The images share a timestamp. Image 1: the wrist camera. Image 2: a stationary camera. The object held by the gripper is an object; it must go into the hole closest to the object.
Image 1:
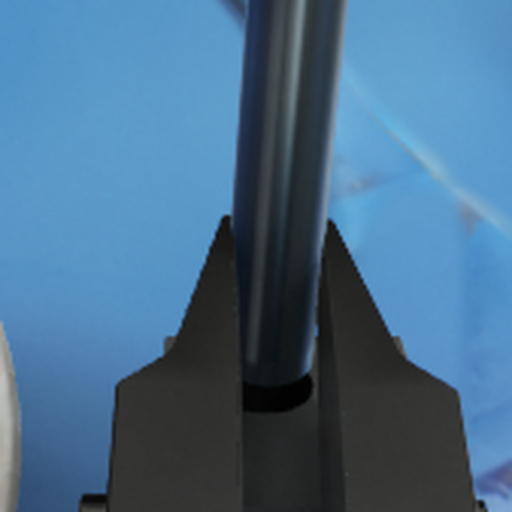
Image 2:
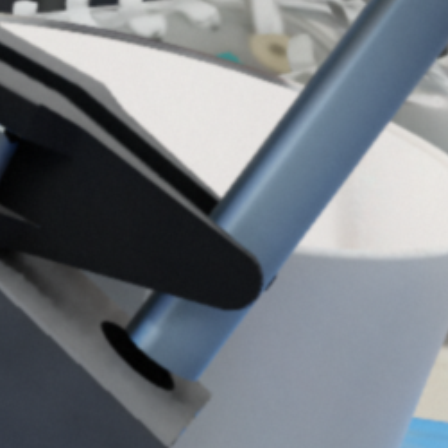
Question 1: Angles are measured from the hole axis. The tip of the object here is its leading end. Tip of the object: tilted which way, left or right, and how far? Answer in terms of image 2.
6° to the right
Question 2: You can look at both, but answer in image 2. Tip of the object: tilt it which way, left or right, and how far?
6° to the left
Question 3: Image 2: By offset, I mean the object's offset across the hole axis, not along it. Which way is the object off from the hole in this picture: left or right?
right
